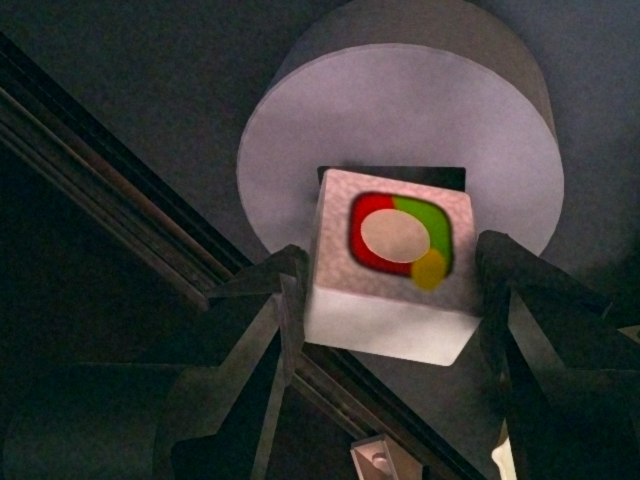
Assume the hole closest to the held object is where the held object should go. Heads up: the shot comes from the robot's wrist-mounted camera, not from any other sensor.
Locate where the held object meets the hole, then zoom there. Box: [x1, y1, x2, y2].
[270, 140, 530, 400]
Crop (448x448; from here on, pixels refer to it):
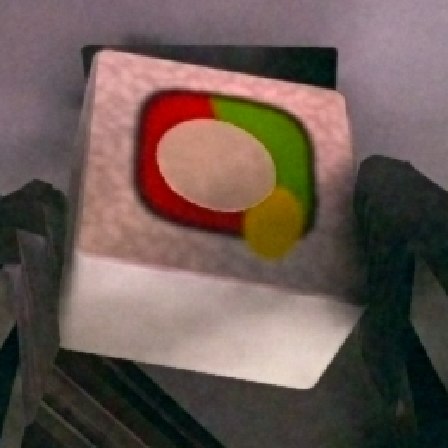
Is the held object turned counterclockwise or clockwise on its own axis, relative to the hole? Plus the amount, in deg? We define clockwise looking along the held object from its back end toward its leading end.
16.9 deg clockwise
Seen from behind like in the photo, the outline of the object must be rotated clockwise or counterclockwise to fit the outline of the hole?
counterclockwise
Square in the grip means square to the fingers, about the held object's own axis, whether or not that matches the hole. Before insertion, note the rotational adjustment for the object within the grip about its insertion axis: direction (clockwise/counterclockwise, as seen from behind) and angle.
Counterclockwise, 14.1°
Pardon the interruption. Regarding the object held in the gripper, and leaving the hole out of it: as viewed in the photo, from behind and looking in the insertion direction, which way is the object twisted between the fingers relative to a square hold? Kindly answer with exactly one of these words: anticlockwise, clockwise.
clockwise
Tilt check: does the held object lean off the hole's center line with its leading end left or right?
Left
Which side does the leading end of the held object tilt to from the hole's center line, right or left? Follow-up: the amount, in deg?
6.5 deg left
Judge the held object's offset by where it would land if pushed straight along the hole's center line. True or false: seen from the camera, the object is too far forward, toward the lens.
True
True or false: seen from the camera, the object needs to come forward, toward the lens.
False
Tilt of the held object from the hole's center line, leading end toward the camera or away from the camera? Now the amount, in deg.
8.2 deg toward
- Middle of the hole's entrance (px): [208, 106]
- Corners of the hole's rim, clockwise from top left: [80, 43], [337, 45], [332, 167], [96, 158]
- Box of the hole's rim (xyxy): [80, 43, 337, 167]
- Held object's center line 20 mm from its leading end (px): [202, 220]
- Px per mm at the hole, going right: 6.5
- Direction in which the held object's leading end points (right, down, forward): [0.09, -0.75, 0.65]
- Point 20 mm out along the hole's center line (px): [192, 190]
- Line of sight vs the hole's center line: 36.6 deg
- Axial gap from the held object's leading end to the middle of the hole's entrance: 5.7 mm
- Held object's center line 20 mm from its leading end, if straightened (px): [188, 204]
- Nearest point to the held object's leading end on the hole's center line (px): [204, 128]
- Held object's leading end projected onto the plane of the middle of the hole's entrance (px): [209, 94]
